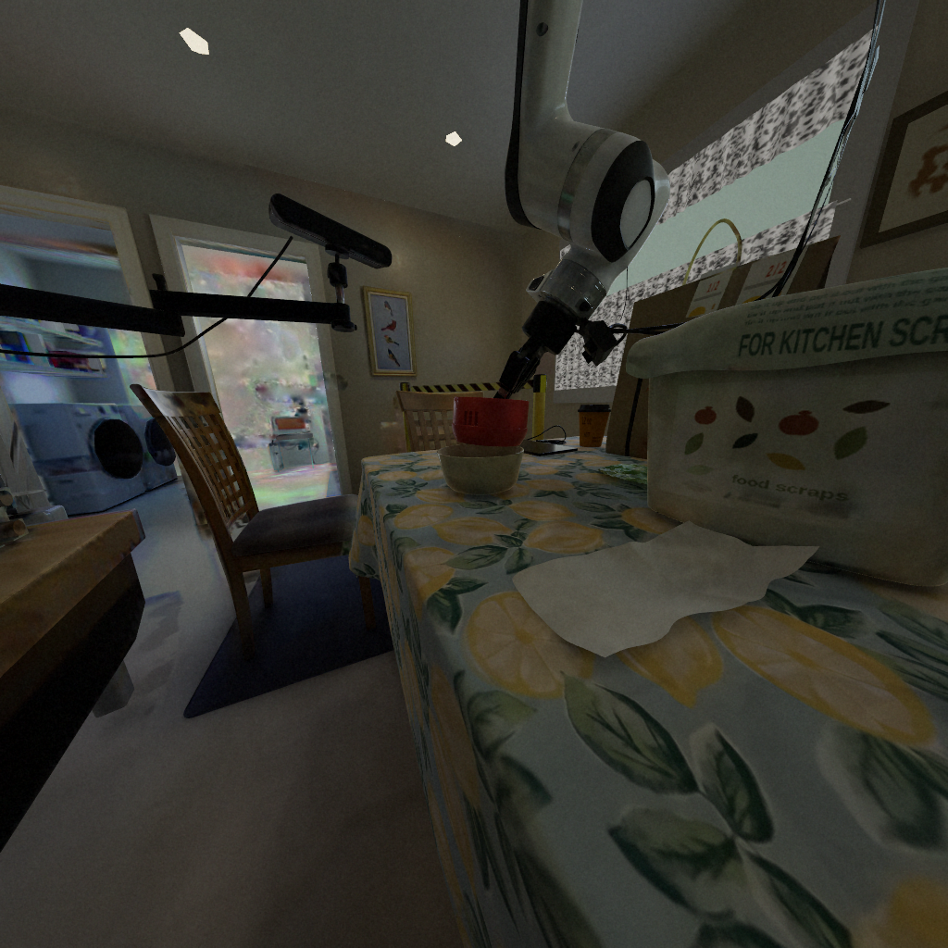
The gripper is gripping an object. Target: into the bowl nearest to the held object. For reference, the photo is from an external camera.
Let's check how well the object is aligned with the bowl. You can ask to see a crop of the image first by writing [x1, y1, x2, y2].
[420, 310, 590, 480]
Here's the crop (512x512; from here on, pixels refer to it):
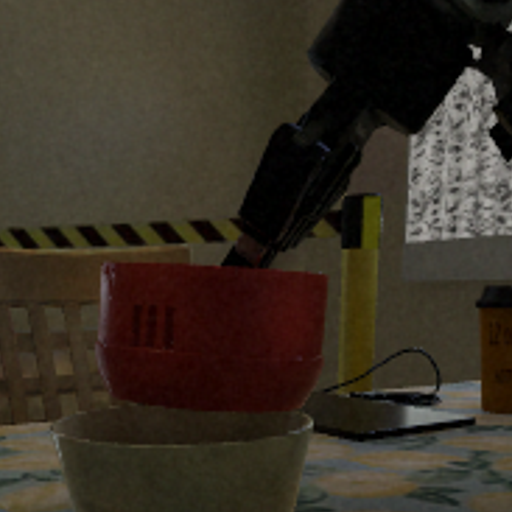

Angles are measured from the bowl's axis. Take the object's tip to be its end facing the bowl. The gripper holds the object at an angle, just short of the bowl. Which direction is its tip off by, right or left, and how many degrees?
Left, 5 degrees

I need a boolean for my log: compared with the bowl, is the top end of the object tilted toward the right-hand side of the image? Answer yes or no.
yes
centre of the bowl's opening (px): [181, 421]
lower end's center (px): [204, 399]
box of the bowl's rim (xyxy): [55, 403, 308, 445]
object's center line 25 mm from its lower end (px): [208, 353]
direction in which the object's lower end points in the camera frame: [-0.06, 0.97, 0.23]
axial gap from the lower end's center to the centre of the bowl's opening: 12 mm
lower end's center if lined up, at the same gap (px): [180, 399]
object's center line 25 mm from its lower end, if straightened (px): [203, 353]
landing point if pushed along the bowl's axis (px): [205, 421]
